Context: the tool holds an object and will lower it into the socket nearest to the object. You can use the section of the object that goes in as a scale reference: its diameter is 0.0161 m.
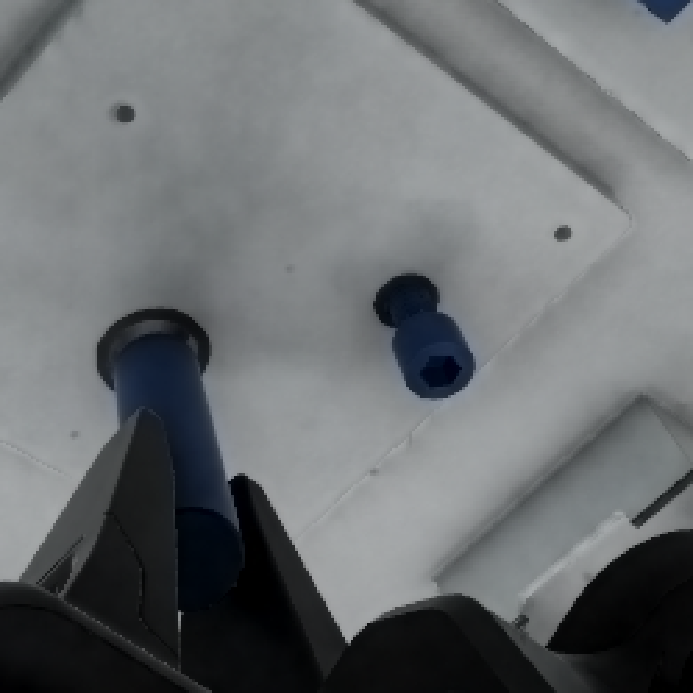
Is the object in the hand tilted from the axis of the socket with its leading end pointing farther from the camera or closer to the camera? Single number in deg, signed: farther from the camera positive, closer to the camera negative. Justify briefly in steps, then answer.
If it were straight, the object would be seen about 43° from end-on
It's seen about 30° from end-on
Its tail end leans 43 - 30 = 13° closer to the camera, so its leading end points farther from the camera
Final answer: +13

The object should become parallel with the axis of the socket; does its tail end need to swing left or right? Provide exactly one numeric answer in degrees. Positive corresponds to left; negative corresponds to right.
+2

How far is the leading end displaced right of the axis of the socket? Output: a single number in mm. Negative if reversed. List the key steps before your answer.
Leading end at x=156, y=371, socket at x=153, y=356
Gap along the axis ≈ 4.0 mm
Pushed straight in, it lands at x=154, y=356
Its miss has a component of 1.0 px right
Scale that way ≈ 5.27 px/mm
Offset = 1.0 / 5.27 = 0.2 mm
Final answer: +0.2
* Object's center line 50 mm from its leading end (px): x=189, y=561
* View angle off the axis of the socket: 42°
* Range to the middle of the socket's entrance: 21.1 cm
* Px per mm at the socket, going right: 5.3
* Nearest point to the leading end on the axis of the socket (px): x=155, y=371
